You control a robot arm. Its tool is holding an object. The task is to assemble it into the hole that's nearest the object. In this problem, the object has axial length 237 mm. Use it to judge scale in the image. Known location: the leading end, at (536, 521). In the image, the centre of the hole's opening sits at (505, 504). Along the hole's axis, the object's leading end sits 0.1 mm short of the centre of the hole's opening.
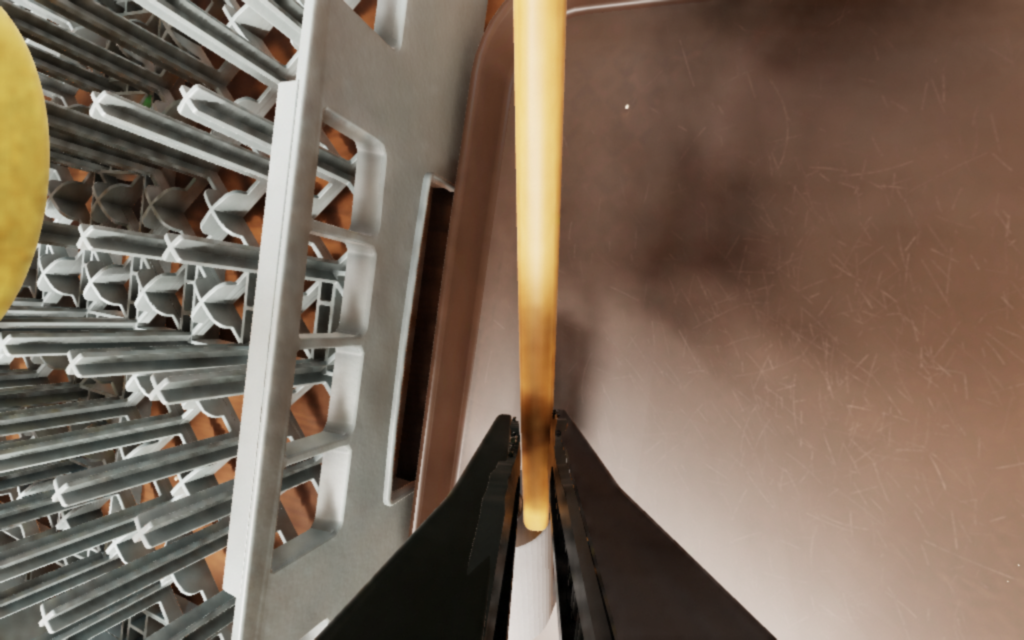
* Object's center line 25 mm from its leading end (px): (536, 459)
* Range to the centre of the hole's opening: 13.6 cm
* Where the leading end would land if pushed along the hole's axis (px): (536, 521)
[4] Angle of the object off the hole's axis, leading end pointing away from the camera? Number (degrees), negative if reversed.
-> 1
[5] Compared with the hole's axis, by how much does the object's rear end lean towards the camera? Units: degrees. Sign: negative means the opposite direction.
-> 1
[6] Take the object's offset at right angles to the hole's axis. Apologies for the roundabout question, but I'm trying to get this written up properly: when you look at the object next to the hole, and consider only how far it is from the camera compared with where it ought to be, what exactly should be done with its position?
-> Move it farther from the camera
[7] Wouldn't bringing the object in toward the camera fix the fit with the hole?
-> No
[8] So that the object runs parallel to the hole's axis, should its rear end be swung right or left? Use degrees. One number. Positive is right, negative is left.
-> -1
